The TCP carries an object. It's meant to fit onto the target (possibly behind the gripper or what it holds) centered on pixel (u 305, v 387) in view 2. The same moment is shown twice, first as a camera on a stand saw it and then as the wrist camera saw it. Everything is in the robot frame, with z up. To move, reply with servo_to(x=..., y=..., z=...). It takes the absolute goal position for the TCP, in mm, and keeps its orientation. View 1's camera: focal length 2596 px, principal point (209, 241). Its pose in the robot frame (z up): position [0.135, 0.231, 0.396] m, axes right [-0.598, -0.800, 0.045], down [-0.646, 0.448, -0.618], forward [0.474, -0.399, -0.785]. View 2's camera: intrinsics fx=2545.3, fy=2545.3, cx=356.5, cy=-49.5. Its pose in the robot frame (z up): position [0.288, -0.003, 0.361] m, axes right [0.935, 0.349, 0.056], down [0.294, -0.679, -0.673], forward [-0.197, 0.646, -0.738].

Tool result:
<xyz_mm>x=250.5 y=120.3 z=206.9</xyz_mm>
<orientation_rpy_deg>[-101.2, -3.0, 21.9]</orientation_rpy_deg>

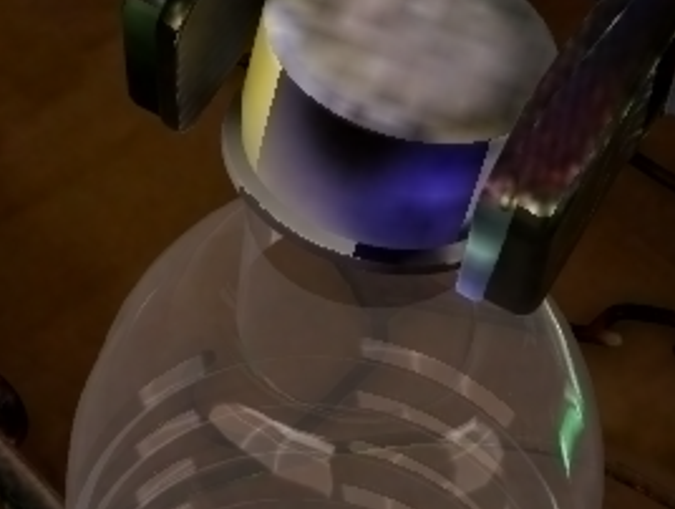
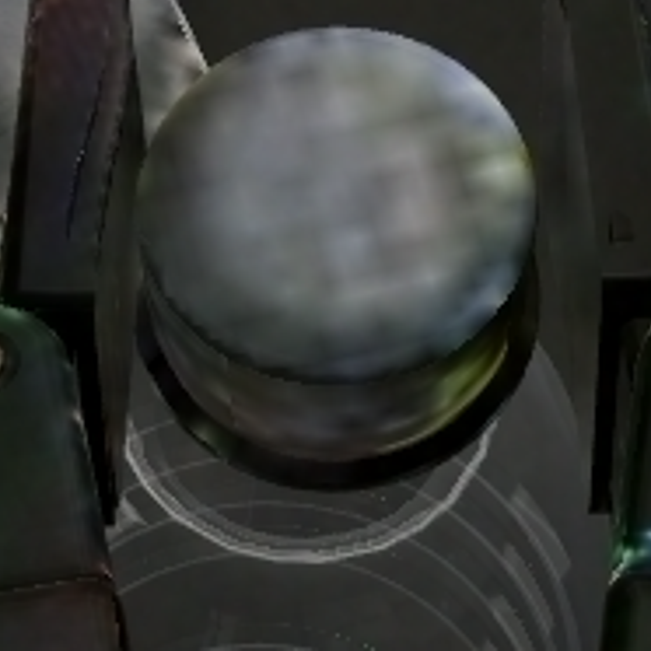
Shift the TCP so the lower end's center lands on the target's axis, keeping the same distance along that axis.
servo_to(x=247.6, y=123.0, z=206.9)

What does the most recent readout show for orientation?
[-101.2, -3.0, 21.9]

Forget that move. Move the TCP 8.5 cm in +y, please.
servo_to(x=250.5, y=205.3, z=206.9)
